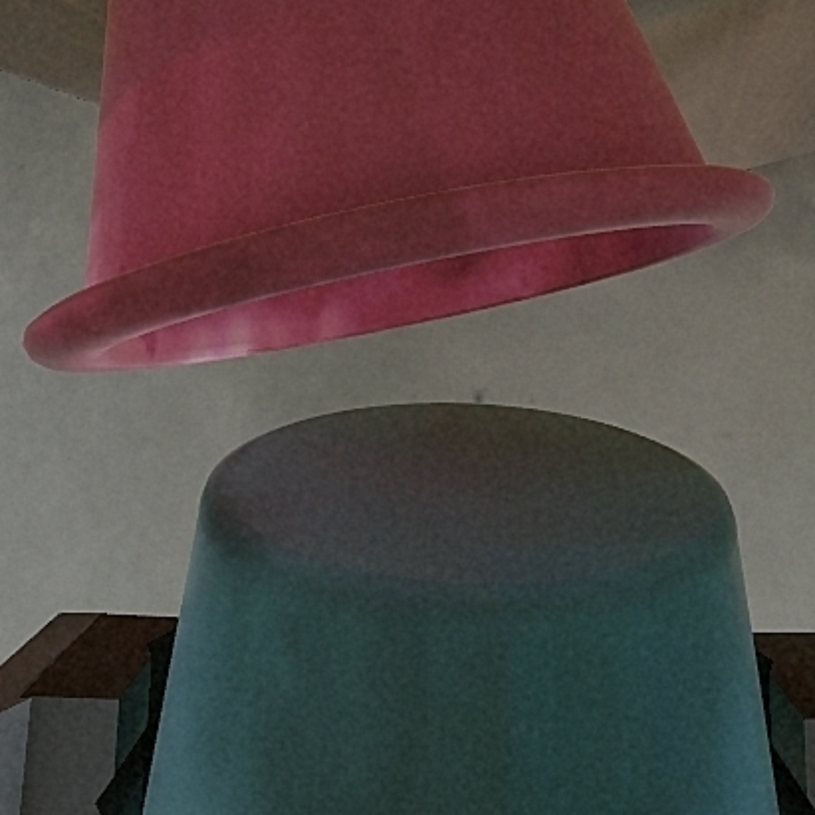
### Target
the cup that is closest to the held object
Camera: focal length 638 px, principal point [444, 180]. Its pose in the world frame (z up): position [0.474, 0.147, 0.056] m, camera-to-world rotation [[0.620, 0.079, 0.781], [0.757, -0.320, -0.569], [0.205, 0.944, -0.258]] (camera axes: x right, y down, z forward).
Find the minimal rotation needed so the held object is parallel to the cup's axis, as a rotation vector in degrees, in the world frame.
[-16, 1, 0]
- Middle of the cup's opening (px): [421, 305]
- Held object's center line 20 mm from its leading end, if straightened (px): [504, 659]
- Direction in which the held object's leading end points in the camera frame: [0.02, -1.00, 0.10]
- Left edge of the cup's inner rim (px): [135, 365]

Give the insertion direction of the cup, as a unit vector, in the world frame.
[0.00, 0.00, -1.00]

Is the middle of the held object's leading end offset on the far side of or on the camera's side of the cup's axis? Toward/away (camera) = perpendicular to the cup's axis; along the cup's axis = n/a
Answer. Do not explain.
Far side

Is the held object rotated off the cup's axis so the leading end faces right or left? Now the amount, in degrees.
13° right

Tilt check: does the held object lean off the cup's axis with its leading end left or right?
Right
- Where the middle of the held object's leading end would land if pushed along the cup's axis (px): [434, 309]

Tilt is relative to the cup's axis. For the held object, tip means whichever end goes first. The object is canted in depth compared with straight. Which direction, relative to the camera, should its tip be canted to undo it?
Away from the camera

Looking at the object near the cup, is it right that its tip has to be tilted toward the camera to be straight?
No
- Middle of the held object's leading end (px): [464, 461]
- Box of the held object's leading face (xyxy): [202, 400, 733, 597]
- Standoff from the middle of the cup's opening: 17 mm
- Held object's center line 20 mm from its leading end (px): [460, 646]
